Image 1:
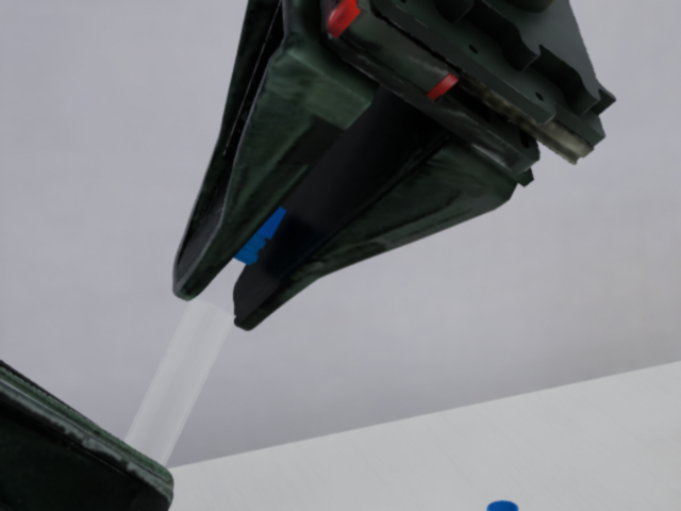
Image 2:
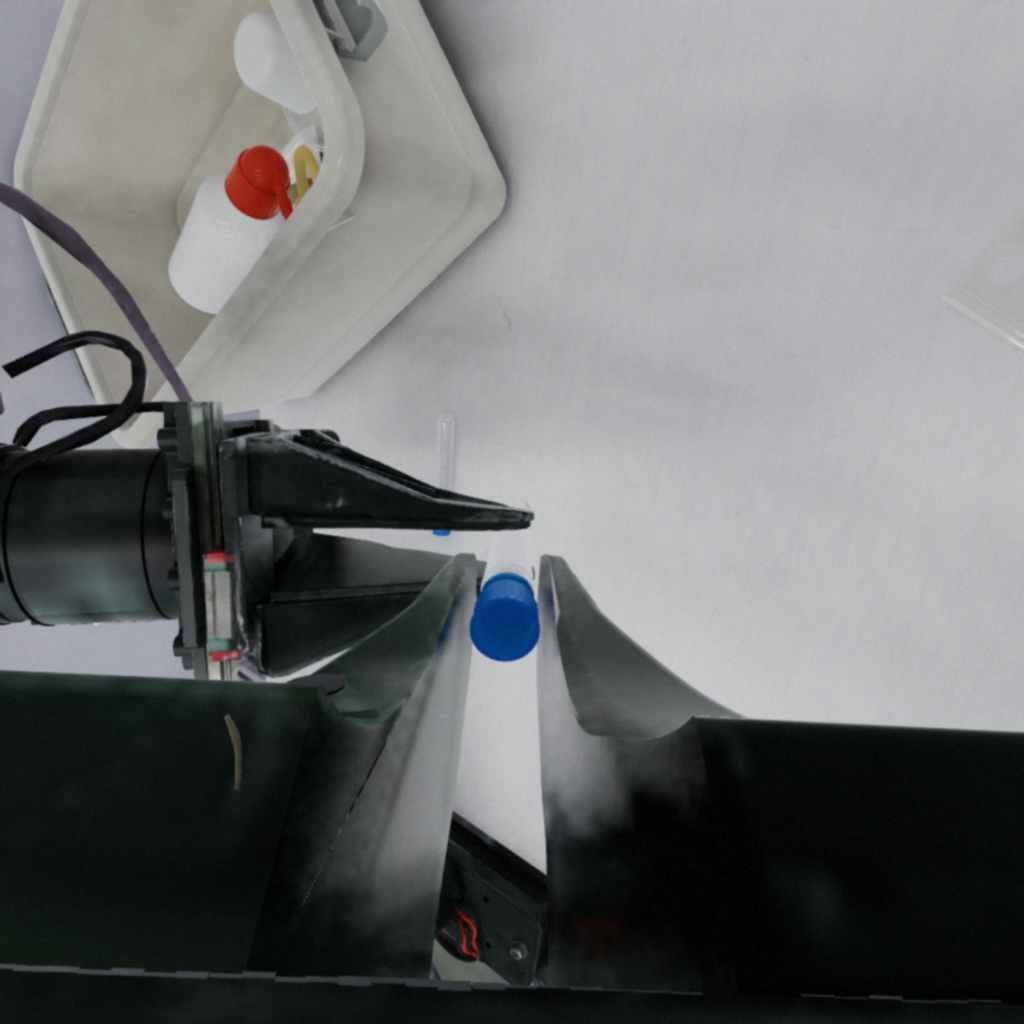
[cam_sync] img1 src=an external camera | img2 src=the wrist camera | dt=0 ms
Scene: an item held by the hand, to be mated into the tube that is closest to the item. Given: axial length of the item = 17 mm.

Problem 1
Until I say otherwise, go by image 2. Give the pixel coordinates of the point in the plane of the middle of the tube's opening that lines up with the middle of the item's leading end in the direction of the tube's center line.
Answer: [508, 579]

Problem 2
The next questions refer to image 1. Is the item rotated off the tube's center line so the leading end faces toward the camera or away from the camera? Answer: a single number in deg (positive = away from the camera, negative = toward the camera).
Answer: 7

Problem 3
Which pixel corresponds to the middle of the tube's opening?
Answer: [214, 305]

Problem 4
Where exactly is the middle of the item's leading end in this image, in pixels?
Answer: [233, 256]

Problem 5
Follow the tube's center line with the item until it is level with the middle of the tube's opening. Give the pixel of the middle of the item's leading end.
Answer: [211, 304]

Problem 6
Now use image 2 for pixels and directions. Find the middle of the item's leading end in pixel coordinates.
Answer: [507, 594]

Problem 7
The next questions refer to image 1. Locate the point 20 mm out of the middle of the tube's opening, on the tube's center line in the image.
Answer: [248, 233]

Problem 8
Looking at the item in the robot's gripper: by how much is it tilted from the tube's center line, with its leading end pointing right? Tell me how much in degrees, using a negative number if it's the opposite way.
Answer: -3

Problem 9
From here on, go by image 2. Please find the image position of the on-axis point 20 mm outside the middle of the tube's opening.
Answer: [505, 616]

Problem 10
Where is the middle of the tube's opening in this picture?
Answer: [507, 590]

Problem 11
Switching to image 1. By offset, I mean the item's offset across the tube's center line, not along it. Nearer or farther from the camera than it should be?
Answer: farther

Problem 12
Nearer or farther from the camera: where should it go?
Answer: nearer

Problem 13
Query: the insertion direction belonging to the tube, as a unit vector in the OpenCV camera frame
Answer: [-0.42, 0.90, -0.11]

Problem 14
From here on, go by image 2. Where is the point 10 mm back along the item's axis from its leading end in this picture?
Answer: [505, 614]
